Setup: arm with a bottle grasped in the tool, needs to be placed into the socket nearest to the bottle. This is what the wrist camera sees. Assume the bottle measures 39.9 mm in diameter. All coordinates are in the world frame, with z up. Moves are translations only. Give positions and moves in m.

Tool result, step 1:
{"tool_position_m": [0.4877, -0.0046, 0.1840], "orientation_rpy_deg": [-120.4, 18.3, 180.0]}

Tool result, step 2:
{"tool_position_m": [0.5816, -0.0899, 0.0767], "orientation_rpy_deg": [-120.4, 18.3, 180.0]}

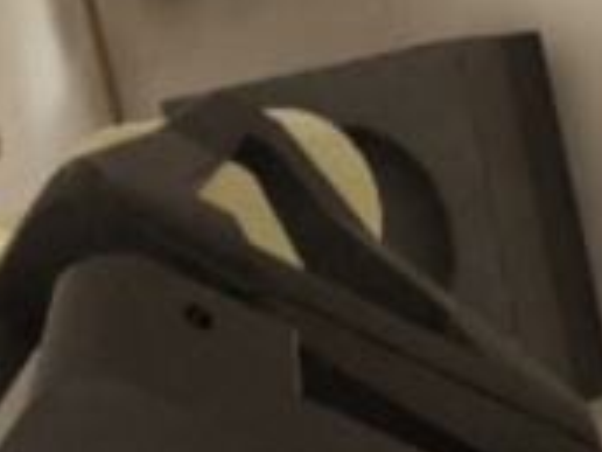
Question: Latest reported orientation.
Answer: [-120.4, 18.3, 180.0]
